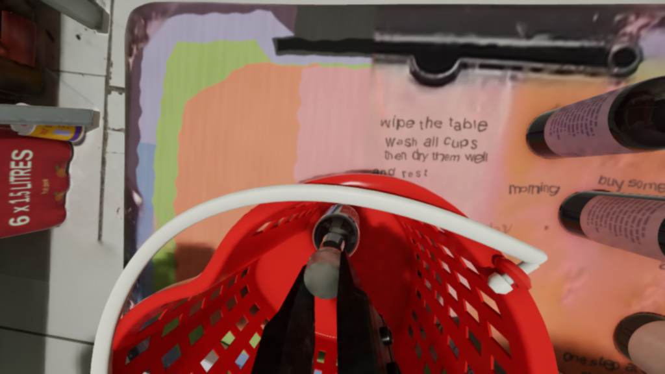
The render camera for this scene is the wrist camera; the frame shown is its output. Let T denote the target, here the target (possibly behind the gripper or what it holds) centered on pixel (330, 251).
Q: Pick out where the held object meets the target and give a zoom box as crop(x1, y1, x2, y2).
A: crop(280, 210, 380, 310)
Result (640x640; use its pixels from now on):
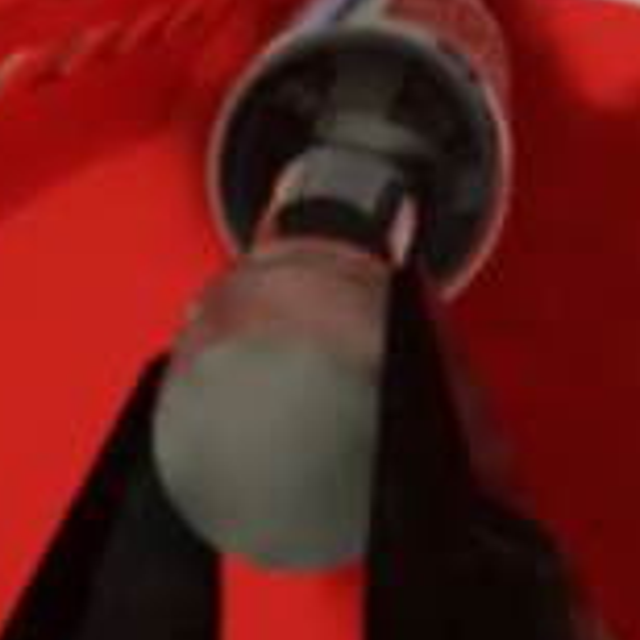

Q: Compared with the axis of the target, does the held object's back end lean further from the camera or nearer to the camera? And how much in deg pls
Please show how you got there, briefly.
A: If it were straight, the held object would be seen about 27° from end-on
It's seen about 33° from end-on
Its back end leans 33 - 27 = 6° further from the camera, so its leading end points nearer to the camera
=> Further, 6 degrees

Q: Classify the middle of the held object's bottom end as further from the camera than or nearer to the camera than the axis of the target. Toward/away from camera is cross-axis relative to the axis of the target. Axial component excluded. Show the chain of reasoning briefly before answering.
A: Leading end at (316, 347), target at (322, 268)
Gap along the axis ≈ 10.9 mm
Pushed straight on, it lands at (333, 296)
Its miss has a component of 22.2 px further from the camera
Scale that way ≈ 9.95 px/mm
Offset = 22.2 / 9.95 = 2.2 mm
=> Further

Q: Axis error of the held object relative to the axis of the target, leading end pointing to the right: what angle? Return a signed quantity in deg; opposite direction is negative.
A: 1

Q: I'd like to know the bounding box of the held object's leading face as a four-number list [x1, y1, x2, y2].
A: [199, 233, 438, 458]

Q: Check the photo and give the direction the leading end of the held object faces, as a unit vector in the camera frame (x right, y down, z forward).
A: [0.17, -0.17, 0.97]

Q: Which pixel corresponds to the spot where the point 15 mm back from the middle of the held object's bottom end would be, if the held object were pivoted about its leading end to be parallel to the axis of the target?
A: (288, 437)

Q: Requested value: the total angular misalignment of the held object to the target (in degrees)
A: 6 degrees

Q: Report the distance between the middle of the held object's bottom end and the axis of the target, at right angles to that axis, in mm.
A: 2.9 mm
